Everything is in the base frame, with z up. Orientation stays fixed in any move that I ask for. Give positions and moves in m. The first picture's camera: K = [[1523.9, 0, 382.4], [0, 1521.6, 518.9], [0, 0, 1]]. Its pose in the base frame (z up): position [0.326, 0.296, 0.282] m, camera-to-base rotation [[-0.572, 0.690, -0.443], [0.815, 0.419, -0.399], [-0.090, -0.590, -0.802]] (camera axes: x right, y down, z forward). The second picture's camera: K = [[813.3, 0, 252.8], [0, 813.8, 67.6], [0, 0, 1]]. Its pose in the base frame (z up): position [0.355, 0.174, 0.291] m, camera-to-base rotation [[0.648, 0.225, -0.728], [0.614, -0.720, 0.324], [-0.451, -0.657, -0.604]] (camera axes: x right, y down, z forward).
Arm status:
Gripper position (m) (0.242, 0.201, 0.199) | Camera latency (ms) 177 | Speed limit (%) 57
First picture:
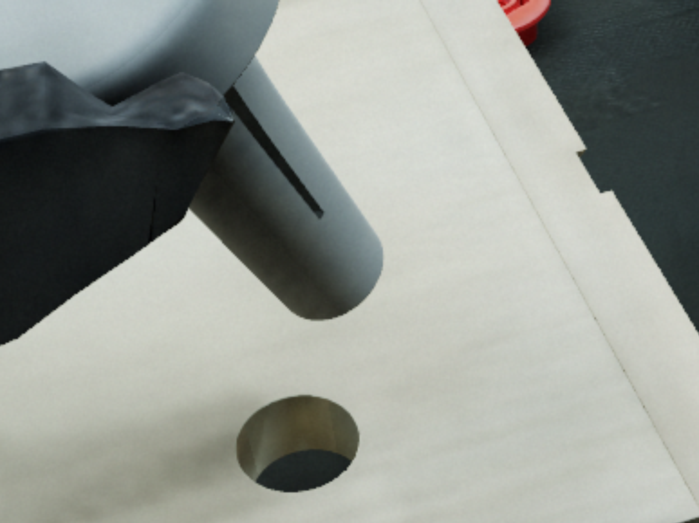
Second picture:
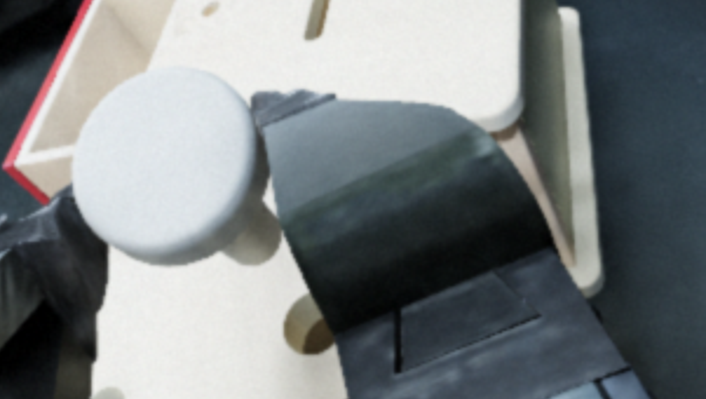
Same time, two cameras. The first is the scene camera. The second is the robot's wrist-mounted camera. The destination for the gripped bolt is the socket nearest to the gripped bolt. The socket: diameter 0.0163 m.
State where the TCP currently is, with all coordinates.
(0.242, 0.201, 0.199)

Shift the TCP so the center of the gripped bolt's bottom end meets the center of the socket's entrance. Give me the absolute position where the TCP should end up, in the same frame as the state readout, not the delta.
(0.250, 0.197, 0.172)
